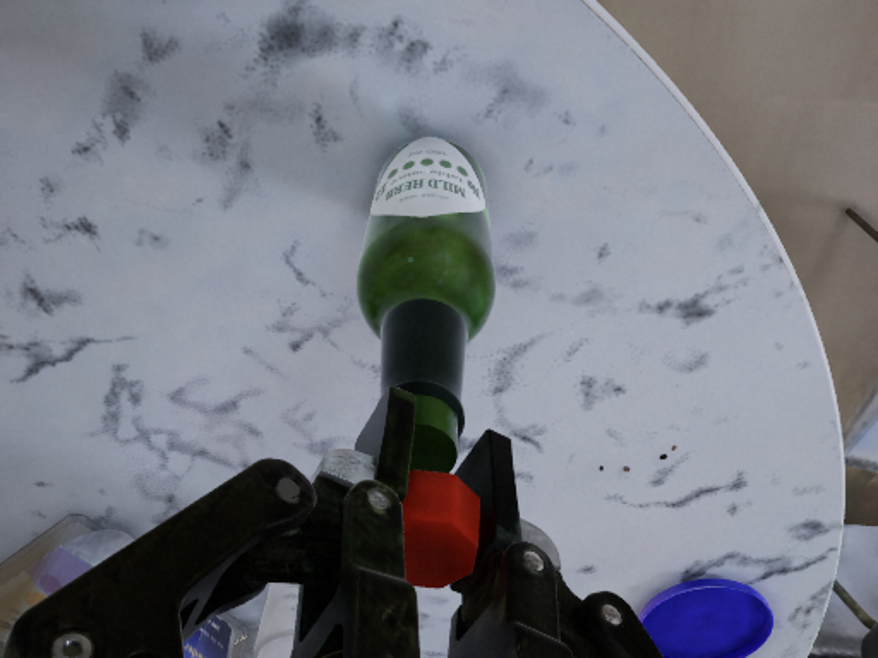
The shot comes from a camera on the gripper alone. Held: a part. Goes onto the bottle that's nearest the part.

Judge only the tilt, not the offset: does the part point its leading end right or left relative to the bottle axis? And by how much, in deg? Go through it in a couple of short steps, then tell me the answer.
Leading end at [428, 507]
10 mm back along its center line: [426, 540]
If it were straight, that would be at [427, 540]
The difference has a component of 0.9 px left
At about 4.48 px/mm, that's 0.9 / 4.48 = 0.2 mm
Its back end leans asin(0.2 / 10) = 1° that way, so its leading end points right
Answer: Right, 1°

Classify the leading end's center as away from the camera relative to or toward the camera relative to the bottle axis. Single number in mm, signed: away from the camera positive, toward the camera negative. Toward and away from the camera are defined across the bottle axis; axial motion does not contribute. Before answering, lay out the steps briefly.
Leading end at [428, 507], bottle at [417, 454]
Gap along the axis ≈ 15.9 mm
Pushed straight on, it lands at [429, 461]
Its miss has a component of 5.6 px away from the camera
Scale that way ≈ 2.98 px/mm
Offset = 5.6 / 2.98 = 1.9 mm
Answer: 1.9
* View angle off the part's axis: 46°
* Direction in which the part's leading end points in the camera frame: [0.03, -0.53, 0.84]
